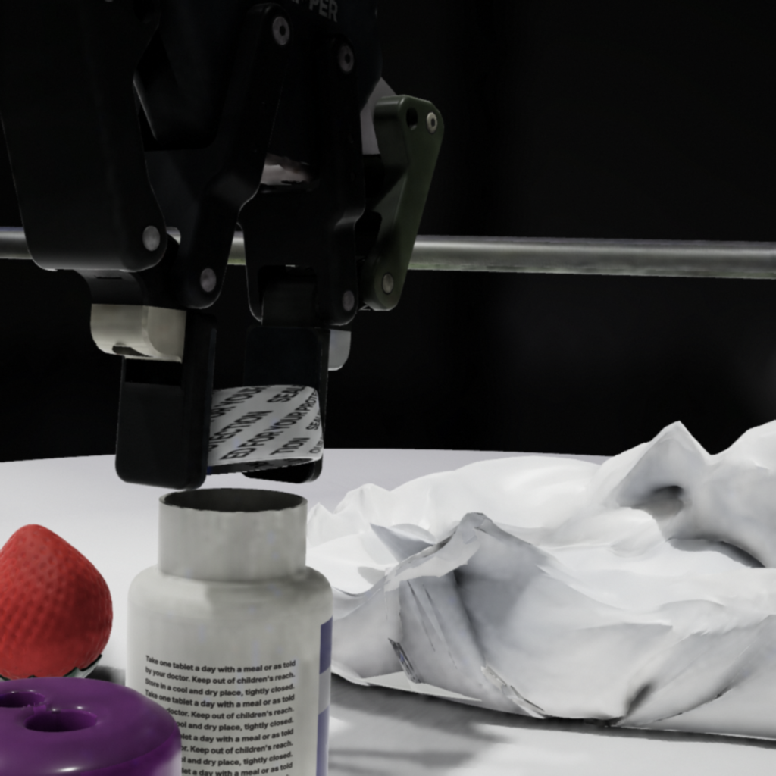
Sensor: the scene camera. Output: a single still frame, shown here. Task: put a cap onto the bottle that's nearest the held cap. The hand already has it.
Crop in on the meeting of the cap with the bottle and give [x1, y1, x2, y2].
[110, 360, 360, 610]
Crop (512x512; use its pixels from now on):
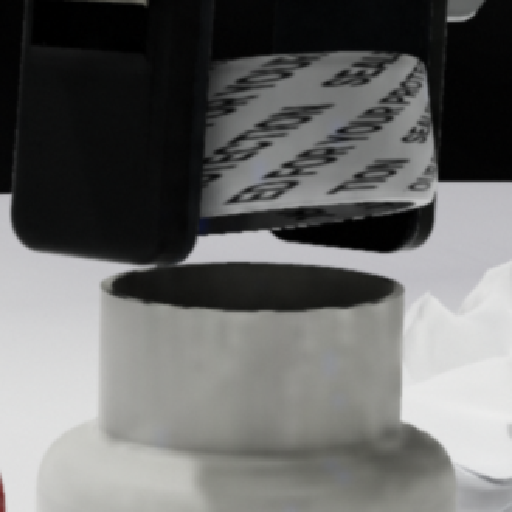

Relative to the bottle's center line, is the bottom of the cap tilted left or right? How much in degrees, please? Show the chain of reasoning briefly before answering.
Bottom at x=264, y=220
10 mm back along its center line: x=255, y=132
If it were straight, that would be at x=266, y=132
The difference has a component of 11.2 px left
At about 8.94 px/mm, that's 11.2 / 8.94 = 1.3 mm
Its top leans asin(1.3 / 10) = 7° that way, so its bottom points right
Final answer: Right, 7°

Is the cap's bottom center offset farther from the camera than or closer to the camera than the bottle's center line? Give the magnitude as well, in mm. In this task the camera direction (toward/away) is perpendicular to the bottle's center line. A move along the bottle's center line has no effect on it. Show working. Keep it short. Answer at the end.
Bottom at x=264, y=220, bottle at x=253, y=286
Gap along the axis ≈ 6.6 mm
Pushed straight on, it lands at x=262, y=278
Its miss has a component of 7.7 px farther from the camera
Scale that way ≈ 1.47 px/mm
Offset = 7.7 / 1.47 = 5.2 mm
Final answer: Farther, 5.2 mm

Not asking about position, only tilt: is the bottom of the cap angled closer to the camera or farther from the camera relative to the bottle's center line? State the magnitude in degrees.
Closer, 12°

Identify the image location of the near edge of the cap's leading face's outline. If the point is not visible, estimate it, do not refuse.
x=260, y=208

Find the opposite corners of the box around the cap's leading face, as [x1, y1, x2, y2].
[88, 198, 436, 241]

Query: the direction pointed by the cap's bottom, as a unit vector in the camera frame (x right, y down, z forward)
[0.11, 0.99, -0.11]

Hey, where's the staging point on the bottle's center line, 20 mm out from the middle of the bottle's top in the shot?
x=258, y=106

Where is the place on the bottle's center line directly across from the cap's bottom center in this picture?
x=255, y=226

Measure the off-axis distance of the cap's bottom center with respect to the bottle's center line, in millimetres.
5.3 mm
